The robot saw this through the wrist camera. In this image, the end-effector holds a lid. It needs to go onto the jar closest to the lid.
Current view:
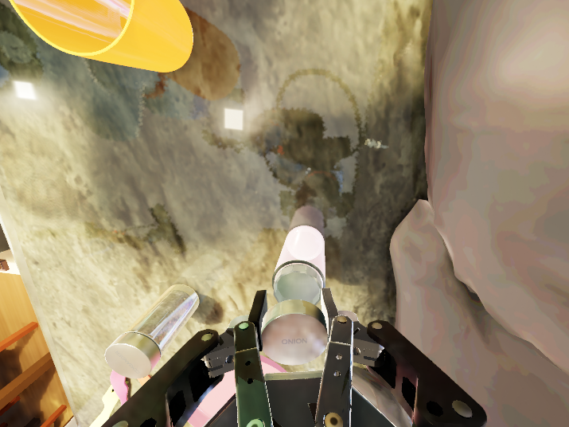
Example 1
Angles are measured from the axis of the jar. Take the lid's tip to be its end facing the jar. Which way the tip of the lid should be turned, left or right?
It should be turned to the right.
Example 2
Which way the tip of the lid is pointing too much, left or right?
It points too much to the left.
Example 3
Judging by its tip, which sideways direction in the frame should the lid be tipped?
Right
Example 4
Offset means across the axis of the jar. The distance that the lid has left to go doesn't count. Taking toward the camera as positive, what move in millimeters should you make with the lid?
10 mm
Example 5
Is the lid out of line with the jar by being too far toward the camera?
No
